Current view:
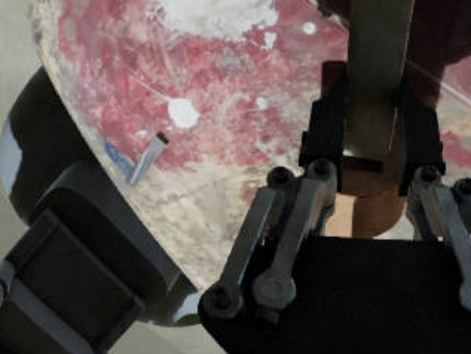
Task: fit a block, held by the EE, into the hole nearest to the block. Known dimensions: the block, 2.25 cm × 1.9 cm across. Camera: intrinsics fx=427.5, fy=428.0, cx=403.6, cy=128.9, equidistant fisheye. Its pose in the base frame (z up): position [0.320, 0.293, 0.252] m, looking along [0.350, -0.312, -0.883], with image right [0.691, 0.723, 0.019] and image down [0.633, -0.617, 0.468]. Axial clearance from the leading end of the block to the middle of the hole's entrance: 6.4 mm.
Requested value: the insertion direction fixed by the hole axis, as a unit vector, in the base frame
[0.62, -0.75, -0.22]
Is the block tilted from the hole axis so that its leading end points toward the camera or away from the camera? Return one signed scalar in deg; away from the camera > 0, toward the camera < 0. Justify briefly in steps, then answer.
If it were straight, the block would be seen about 47° from end-on
It's seen about 48° from end-on
Its tail end leans 48 - 47 = 1° away from the camera, so its leading end points toward the camera
So: -1
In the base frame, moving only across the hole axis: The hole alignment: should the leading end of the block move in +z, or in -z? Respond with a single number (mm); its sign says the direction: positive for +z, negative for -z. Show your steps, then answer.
Move right ≈ -5.2 mm, along [0.77, 0.64, -0.03]
Move away from the camera ≈ 0.6 mm, along [-0.16, 0.15, -0.98]
z: -5.2 × -0.03 + 0.6 × -0.98 = -0.4 mm
So: -0.4
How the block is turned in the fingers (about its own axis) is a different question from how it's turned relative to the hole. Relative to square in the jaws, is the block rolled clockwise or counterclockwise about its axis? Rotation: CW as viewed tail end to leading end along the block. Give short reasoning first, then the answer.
Across its leading end, its midline runs from (345, 141) to (390, 149)
Square in the fingers, that would run from (344, 144) to (390, 146)
So it's rolled about 9° clockwise
So: Clockwise
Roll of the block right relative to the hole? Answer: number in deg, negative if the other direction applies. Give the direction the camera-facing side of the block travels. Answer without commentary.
-6
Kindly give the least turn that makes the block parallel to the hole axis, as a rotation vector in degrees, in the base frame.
[1, 0, 1]
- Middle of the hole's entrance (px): (356, 153)
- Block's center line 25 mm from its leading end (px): (372, 104)
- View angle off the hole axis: 46°
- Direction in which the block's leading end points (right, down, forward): [-0.13, 0.76, 0.64]
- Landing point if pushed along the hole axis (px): (366, 154)
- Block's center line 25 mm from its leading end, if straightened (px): (371, 105)
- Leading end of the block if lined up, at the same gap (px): (357, 143)
